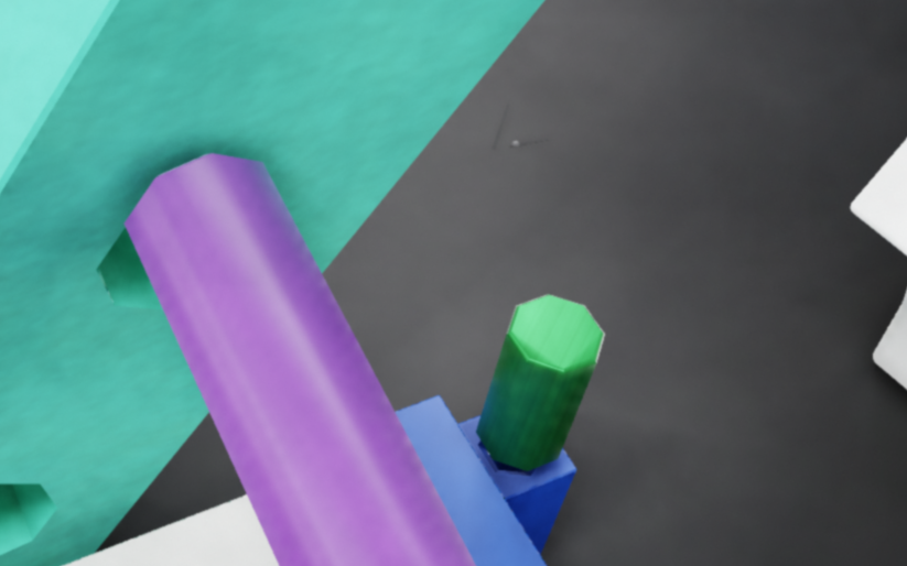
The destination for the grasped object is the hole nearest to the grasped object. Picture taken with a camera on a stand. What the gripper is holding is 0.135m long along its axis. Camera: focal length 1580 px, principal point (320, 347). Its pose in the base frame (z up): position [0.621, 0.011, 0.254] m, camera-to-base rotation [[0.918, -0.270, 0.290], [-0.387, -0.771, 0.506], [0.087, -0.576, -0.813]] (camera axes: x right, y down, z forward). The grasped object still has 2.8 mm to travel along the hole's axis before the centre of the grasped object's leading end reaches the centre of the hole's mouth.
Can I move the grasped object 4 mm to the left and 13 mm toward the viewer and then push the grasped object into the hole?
No. That move goes the wrong way. Move the grasped object 4 mm to the left and 13 mm away from the viewer. Then slide it straight in.
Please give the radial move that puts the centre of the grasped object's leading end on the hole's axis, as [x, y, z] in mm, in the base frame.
[-0.5, 0.0, -13.3]
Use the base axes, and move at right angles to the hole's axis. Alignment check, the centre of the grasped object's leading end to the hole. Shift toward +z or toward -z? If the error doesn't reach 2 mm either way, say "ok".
-z
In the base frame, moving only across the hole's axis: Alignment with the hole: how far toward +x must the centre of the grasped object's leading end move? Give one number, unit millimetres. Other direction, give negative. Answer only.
-1
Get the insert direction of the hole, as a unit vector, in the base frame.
[0.00, 1.00, 0.00]
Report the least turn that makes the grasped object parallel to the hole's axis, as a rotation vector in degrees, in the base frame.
[0, 0, 0]
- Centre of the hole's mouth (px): (182, 254)
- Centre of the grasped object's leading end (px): (196, 201)
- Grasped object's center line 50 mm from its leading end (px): (363, 544)
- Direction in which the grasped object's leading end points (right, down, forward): [-0.39, -0.77, 0.51]
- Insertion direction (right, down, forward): [-0.39, -0.77, 0.51]
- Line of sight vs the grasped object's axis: 53°
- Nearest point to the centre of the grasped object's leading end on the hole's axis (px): (189, 270)
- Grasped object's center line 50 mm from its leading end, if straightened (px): (361, 545)
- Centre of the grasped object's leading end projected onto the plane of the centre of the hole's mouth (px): (188, 184)
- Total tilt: 0°
